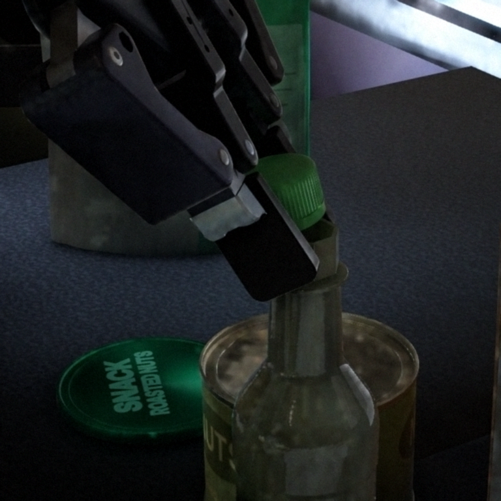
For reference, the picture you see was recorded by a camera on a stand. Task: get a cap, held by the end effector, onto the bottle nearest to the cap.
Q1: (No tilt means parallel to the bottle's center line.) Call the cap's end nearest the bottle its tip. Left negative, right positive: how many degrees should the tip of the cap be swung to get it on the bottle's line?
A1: -12°

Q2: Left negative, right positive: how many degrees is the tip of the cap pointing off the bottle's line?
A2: 12°

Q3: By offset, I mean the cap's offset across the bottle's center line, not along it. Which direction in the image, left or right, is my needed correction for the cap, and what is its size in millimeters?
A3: Right, 6 mm

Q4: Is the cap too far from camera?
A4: Yes

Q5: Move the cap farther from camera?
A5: No
